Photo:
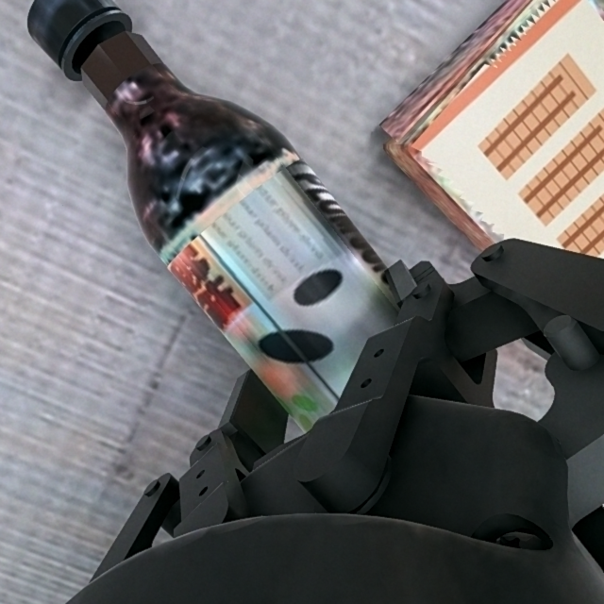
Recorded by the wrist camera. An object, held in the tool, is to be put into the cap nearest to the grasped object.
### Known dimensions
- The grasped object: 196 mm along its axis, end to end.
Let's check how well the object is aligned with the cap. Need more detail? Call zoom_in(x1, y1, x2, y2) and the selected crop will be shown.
zoom_in(0, 0, 370, 370)
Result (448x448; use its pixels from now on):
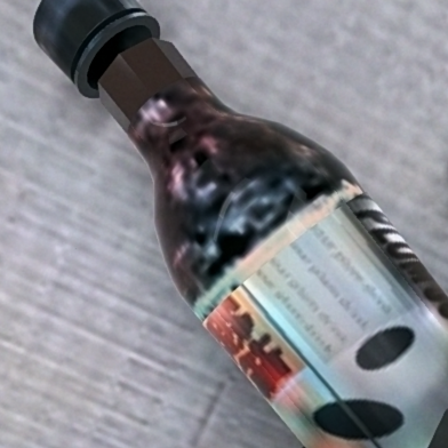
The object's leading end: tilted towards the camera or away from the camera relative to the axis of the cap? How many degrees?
away, 1.7 deg
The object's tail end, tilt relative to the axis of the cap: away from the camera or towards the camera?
towards
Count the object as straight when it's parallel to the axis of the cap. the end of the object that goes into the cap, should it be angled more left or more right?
left
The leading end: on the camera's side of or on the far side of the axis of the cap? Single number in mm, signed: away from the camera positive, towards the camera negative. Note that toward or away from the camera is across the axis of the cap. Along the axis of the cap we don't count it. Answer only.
-14.4
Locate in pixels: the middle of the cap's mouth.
[120, 58]
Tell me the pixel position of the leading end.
[135, 71]
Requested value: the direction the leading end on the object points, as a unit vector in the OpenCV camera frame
[-0.62, -0.77, -0.15]
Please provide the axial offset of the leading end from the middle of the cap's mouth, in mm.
11.4 mm
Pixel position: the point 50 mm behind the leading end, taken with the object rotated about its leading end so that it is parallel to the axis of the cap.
[263, 211]
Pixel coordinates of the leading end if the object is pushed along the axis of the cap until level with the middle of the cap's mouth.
[104, 37]
